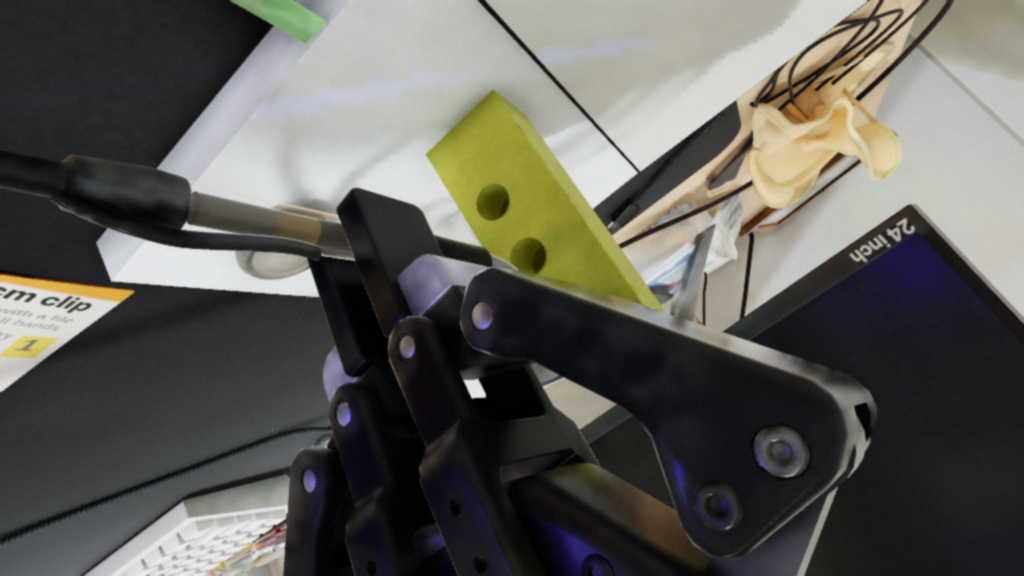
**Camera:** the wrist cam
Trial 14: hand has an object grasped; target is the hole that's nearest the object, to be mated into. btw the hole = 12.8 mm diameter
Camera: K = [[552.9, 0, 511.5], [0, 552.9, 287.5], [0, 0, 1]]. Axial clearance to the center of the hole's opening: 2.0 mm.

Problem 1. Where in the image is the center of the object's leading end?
(514,273)
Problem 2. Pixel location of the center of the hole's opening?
(527,256)
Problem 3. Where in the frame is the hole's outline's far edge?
(510,253)
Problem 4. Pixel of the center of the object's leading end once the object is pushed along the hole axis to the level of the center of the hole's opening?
(517,273)
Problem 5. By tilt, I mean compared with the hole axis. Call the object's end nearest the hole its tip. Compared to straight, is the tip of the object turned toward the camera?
Yes
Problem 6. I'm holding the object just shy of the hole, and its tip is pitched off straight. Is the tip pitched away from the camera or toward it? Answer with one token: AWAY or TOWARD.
TOWARD
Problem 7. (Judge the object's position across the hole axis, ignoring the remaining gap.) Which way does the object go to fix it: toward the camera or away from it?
Toward the camera, 2.3 mm.
